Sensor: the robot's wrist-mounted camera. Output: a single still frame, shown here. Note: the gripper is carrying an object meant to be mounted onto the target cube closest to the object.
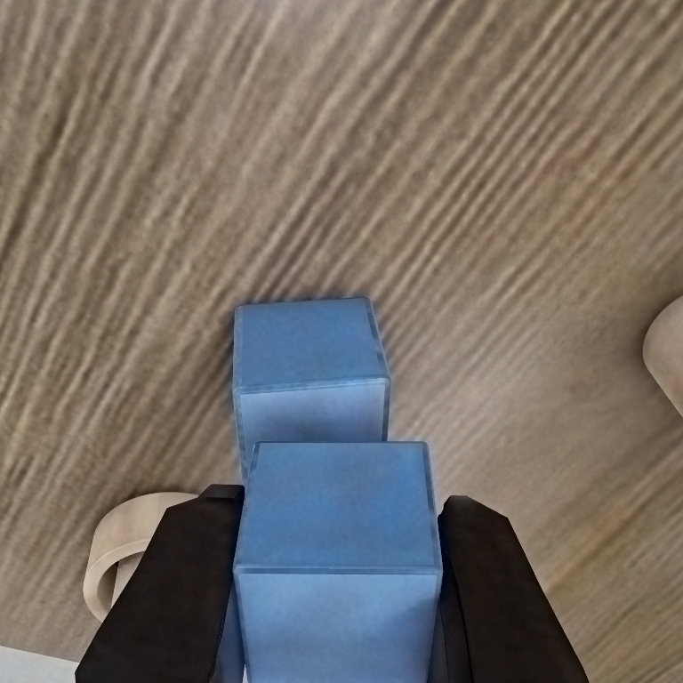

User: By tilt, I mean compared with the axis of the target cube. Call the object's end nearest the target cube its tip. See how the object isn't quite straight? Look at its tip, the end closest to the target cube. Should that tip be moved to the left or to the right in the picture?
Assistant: Left

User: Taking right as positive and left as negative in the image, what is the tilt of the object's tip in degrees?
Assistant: 7°

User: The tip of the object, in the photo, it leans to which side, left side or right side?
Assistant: right

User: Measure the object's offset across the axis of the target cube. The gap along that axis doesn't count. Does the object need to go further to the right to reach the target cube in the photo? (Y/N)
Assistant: N

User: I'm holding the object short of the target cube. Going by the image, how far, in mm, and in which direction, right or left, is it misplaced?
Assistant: 4 mm, right

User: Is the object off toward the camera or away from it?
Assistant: away

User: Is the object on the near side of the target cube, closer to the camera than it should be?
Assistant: No
